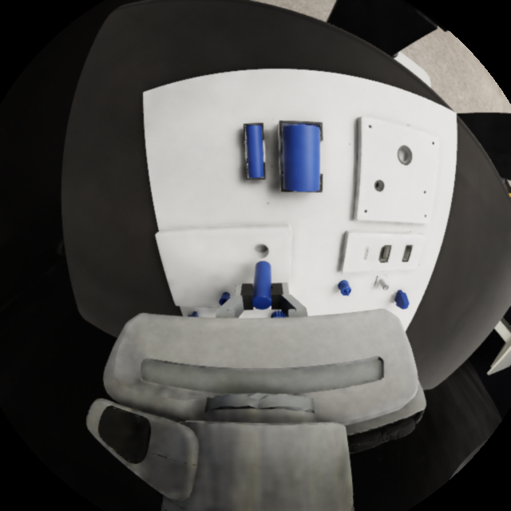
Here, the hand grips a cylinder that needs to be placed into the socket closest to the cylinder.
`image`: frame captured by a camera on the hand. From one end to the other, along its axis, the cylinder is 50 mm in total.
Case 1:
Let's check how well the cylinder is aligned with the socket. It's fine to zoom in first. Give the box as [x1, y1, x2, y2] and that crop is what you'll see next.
[220, 220, 320, 320]
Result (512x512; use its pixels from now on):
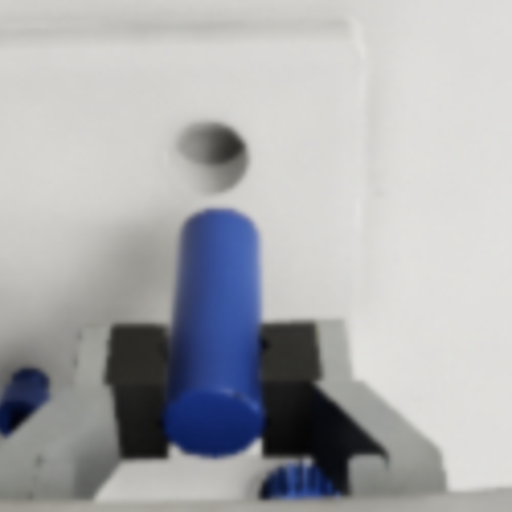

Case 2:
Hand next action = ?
Swing the cylinder's tail end 6° toward the camera, pivoting on its leading end. Move the cylinder 3.4 mm left and 9.2 mm toward the camera. Then slide it straight in.
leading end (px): (219, 240)
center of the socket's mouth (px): (207, 159)
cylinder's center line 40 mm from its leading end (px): (214, 383)
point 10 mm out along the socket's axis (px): (205, 181)
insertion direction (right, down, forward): [0.06, -0.45, 0.89]
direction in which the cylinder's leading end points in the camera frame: [0.05, -0.54, 0.84]
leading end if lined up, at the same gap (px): (204, 197)
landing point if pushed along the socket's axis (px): (221, 199)
